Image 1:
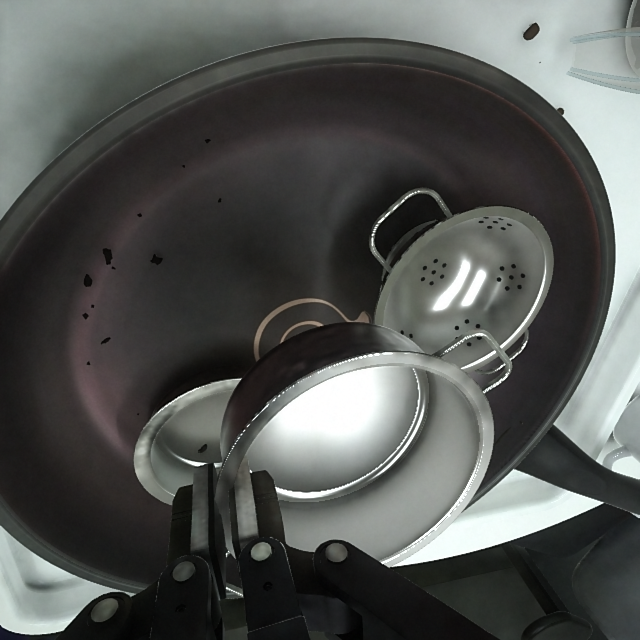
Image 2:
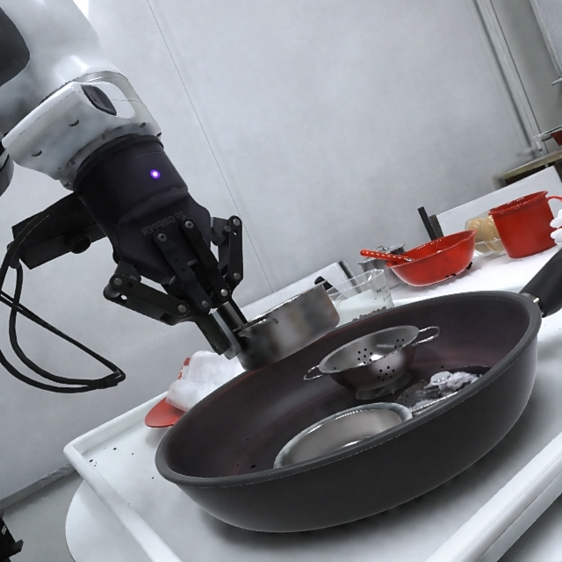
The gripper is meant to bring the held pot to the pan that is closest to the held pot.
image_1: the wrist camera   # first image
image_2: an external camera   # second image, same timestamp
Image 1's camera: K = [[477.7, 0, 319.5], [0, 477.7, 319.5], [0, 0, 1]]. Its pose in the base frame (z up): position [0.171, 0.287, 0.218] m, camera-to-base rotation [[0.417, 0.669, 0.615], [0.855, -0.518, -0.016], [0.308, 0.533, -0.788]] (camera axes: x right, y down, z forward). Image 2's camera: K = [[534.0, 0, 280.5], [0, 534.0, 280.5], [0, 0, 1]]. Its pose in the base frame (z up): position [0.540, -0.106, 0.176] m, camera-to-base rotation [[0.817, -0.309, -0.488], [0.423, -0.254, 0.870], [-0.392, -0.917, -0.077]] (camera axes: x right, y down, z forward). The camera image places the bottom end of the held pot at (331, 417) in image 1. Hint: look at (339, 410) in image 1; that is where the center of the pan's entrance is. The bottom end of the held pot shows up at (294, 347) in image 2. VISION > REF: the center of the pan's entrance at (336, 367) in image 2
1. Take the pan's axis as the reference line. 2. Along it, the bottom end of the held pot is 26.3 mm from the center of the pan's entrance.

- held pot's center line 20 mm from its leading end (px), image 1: (348, 450)
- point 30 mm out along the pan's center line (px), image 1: (362, 457)
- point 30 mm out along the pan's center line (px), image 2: (322, 333)
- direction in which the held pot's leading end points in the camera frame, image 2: [0.47, 0.88, -0.02]
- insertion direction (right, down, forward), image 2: [0.39, 0.92, 0.08]
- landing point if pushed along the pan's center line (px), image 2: (306, 376)
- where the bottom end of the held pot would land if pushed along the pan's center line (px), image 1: (312, 376)
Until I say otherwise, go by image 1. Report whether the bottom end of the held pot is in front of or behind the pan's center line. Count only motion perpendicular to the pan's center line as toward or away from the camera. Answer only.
in front
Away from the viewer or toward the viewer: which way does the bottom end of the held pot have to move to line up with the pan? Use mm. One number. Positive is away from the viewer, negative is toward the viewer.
28
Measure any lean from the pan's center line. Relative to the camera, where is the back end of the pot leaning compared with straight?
Toward the camera
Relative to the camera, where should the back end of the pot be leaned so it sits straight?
Away from the camera
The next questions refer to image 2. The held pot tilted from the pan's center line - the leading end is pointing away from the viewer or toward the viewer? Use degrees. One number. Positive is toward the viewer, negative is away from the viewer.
6
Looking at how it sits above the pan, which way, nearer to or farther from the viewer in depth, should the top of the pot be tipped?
Toward the viewer
